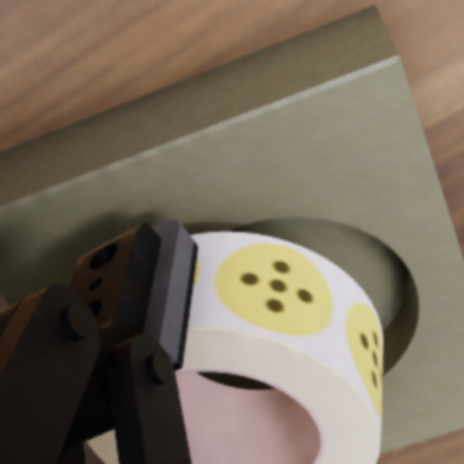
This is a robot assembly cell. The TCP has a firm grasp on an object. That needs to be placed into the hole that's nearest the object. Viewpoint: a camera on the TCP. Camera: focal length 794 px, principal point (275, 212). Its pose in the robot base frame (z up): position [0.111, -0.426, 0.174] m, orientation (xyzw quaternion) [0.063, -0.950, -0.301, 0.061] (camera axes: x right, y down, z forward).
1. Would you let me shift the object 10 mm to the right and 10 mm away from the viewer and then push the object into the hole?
No. Swing the object's back end 11° to the right and 3° toward the viewer, pivoting on its leading end. Then make that move, and guide it straight in.
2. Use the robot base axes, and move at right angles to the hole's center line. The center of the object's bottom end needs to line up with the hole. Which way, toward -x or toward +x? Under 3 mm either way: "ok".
-x
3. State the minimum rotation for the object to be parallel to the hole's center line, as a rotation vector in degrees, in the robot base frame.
[5, -11, 0]
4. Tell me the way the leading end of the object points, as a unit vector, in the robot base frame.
[-0.18, -0.09, -0.98]
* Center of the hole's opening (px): (287, 324)
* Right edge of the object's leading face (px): (382, 341)
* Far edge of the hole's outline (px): (294, 412)
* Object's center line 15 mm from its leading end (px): (235, 386)
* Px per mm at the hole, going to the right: 4.0
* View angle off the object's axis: 48°
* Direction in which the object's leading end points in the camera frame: [0.12, -0.62, 0.77]
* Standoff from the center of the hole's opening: 13 mm
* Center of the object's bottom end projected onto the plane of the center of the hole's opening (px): (242, 297)
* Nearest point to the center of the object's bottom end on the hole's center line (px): (292, 362)
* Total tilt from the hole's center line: 12°
